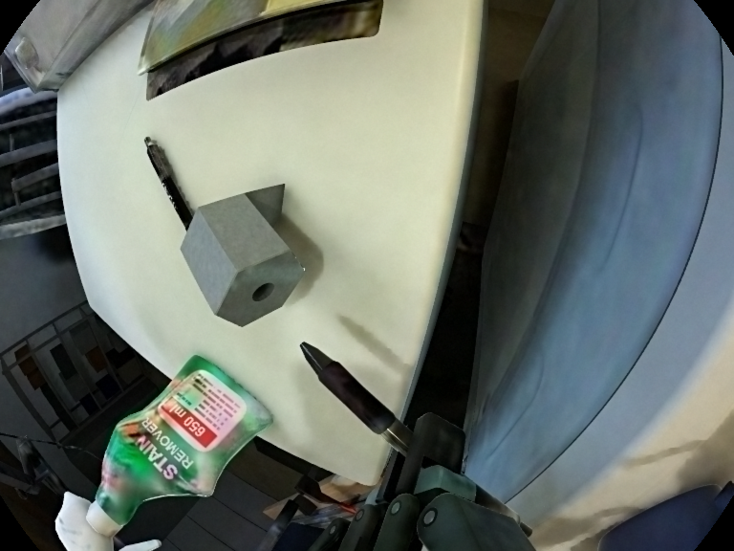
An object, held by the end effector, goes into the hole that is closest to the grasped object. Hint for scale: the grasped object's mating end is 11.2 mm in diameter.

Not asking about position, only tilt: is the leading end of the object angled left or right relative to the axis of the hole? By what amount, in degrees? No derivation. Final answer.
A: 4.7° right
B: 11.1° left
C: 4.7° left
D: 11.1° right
C

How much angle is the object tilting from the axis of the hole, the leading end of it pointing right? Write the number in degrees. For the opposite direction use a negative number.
-4.7

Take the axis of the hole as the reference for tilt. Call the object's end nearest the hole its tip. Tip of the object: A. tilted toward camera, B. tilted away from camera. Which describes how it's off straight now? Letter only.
A

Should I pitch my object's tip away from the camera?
Yes.

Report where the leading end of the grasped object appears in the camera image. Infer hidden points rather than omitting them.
(301, 343)

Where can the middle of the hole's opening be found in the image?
(263, 292)

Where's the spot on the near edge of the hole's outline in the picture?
(259, 286)

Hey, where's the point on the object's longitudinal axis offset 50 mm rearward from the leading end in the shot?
(389, 429)

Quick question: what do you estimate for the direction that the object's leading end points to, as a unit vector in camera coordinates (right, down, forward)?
[-0.72, -0.66, 0.23]

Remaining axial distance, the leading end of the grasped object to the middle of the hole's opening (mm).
30 mm

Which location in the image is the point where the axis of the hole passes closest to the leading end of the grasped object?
(302, 343)

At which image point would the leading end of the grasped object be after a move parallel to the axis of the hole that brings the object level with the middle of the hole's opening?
(263, 292)

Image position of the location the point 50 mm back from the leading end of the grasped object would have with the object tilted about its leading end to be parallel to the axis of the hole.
(382, 436)

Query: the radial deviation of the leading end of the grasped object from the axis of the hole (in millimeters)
0 mm
